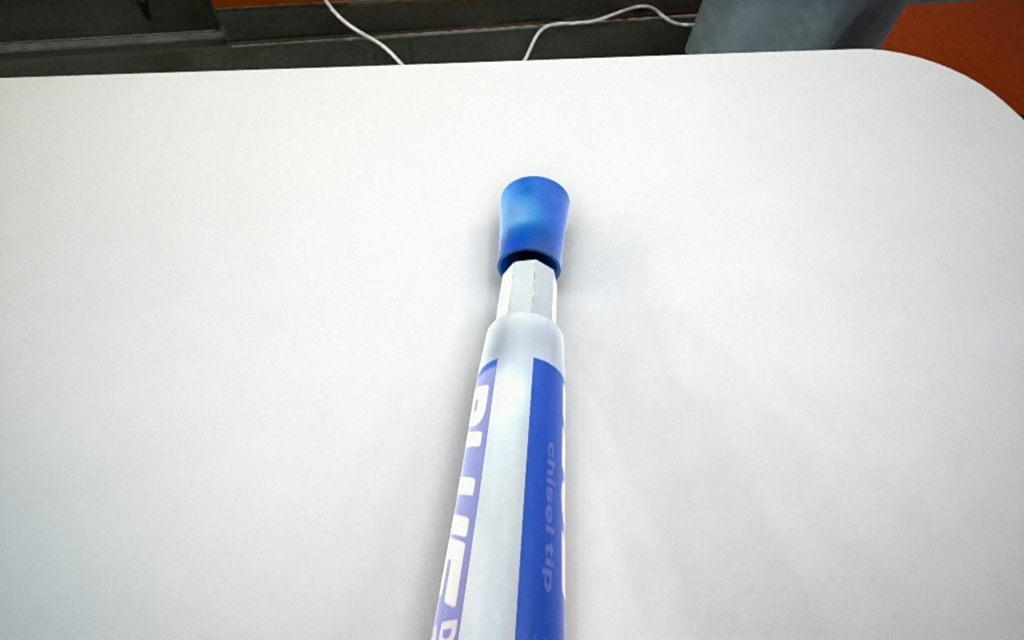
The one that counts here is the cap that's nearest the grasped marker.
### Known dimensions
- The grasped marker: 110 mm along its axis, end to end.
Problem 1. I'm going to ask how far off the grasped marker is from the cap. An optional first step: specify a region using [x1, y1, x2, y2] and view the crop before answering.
[390, 180, 660, 450]
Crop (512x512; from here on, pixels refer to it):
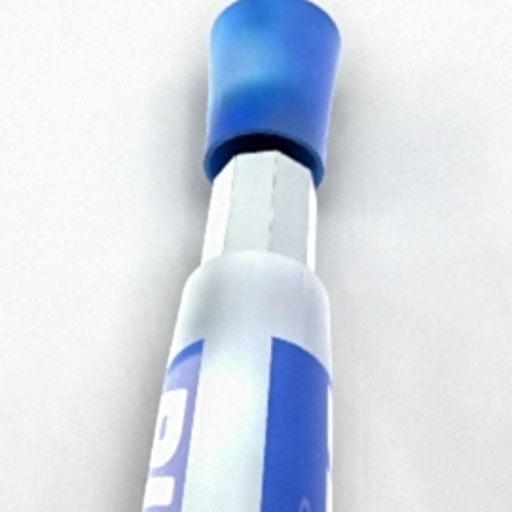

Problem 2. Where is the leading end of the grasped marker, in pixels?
[265, 191]

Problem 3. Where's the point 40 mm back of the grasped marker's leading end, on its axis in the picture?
[240, 466]

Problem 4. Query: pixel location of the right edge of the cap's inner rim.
[318, 174]

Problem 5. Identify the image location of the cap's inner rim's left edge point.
[208, 164]

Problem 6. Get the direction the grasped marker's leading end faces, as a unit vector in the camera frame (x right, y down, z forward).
[0.08, -0.70, 0.71]

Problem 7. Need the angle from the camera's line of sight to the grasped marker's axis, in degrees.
40°

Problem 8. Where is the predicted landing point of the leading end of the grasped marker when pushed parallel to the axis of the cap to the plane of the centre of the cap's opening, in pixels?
[268, 156]

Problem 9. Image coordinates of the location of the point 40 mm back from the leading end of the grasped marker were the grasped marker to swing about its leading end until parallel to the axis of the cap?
[236, 504]

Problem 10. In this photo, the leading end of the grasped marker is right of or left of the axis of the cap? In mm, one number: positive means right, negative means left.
0.5

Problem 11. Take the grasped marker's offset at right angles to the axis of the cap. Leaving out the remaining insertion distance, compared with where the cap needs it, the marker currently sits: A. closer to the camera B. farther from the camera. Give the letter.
A

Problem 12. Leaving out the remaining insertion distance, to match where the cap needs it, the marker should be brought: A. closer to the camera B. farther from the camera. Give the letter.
B

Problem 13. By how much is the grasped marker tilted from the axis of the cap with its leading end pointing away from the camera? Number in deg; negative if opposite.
12

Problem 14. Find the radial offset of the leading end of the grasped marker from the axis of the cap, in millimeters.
2.8 mm
